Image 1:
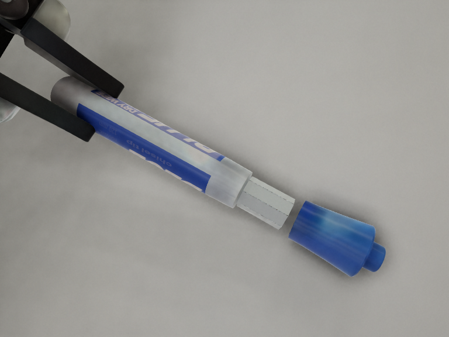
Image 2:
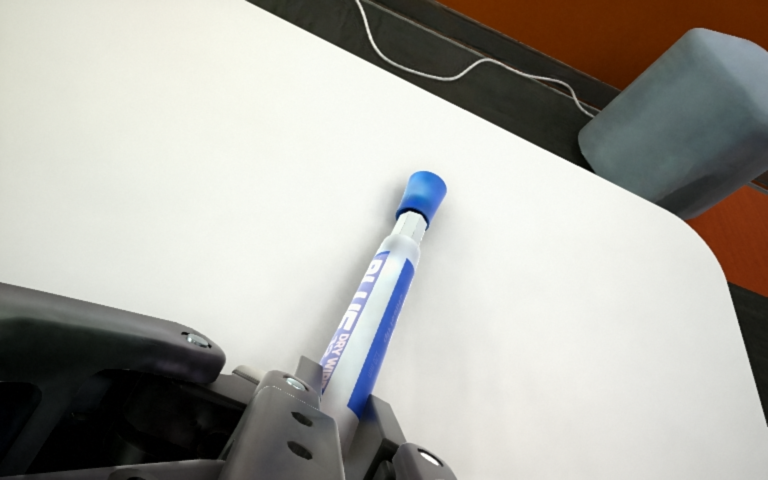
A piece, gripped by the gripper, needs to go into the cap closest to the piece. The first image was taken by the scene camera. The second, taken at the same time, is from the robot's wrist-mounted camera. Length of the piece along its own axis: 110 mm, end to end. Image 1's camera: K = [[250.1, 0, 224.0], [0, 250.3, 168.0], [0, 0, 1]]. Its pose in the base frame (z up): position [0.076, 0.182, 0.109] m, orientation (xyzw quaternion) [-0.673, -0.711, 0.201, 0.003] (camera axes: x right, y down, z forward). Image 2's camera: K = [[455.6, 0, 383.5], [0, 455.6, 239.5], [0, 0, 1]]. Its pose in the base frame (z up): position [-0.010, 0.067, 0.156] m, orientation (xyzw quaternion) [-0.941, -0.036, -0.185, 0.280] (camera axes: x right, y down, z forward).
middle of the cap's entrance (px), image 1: (297,219)
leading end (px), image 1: (286,214)
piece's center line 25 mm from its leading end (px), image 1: (229,182)
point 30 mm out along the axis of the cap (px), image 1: (229,185)
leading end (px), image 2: (412,223)
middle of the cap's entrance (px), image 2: (412,220)
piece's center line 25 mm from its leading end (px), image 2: (396,259)
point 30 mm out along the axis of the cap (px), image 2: (389,270)
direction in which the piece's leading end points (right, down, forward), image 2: [0.29, -0.58, 0.76]
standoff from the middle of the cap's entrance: 3.9 mm
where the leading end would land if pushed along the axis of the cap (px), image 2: (415,217)
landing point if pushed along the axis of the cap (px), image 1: (296,219)
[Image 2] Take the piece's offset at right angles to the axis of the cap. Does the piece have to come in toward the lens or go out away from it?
out
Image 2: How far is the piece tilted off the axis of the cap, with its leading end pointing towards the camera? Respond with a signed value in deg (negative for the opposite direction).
-11
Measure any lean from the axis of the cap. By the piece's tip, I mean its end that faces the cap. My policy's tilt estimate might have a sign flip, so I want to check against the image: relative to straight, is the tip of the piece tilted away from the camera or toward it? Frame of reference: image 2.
The tip is tilted away from the camera.
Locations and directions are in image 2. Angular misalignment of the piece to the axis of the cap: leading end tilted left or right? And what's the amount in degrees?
0°
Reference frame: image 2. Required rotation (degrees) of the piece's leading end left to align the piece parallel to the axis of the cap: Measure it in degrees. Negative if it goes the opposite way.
0
